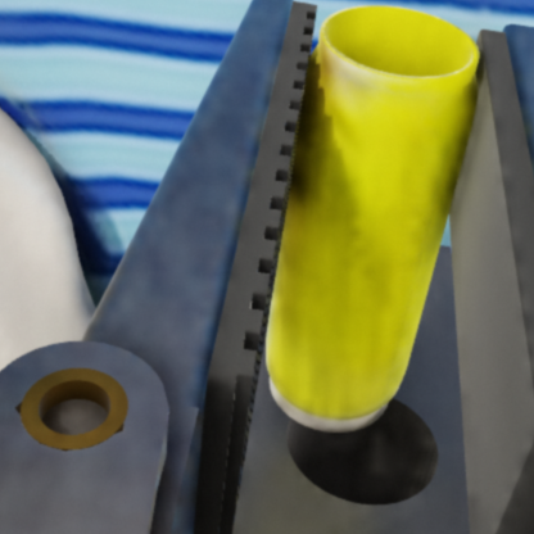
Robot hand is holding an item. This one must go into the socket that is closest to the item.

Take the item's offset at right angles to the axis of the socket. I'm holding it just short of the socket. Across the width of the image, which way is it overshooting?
To the left.
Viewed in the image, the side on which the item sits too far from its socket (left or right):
Left
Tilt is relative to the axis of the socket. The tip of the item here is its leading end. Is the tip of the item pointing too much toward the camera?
No
